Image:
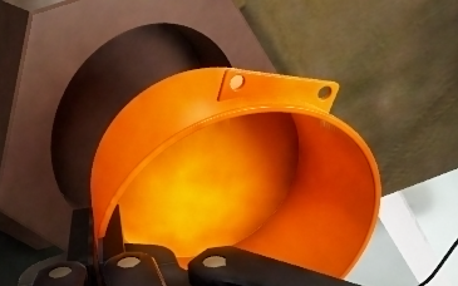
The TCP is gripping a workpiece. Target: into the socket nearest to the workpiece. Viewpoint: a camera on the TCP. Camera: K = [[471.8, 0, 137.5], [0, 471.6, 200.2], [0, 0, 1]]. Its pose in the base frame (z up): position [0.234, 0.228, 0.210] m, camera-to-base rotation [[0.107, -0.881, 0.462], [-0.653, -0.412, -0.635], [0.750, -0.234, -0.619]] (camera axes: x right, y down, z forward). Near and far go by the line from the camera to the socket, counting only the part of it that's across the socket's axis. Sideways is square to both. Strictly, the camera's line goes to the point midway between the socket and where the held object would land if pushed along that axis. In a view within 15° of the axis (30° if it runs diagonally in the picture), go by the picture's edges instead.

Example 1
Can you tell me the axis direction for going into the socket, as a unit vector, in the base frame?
[0.68, 0.00, -0.73]
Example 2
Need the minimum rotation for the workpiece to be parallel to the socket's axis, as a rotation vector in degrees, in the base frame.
[8, 15, 7]
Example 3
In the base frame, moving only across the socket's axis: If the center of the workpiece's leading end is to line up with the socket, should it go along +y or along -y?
+y
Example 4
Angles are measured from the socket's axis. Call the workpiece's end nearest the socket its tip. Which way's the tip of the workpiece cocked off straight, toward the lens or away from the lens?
Away
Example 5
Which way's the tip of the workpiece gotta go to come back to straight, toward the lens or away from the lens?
Toward
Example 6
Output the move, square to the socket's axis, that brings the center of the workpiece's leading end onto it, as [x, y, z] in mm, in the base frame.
[1.0, 5.3, 1.0]
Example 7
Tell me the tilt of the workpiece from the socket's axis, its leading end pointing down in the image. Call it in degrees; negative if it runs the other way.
-14
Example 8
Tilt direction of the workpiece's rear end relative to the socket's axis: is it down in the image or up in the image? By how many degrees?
down, 14°
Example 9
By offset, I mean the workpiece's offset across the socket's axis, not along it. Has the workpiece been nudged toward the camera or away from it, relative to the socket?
Away from it
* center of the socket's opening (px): (154, 137)
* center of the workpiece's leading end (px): (198, 172)
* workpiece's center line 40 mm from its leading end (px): (238, 239)
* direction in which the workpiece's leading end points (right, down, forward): [-0.18, -0.54, 0.82]
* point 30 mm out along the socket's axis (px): (197, 165)
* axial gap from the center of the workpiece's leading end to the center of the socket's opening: 27 mm
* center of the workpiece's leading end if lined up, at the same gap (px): (192, 162)
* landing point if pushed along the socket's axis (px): (160, 147)
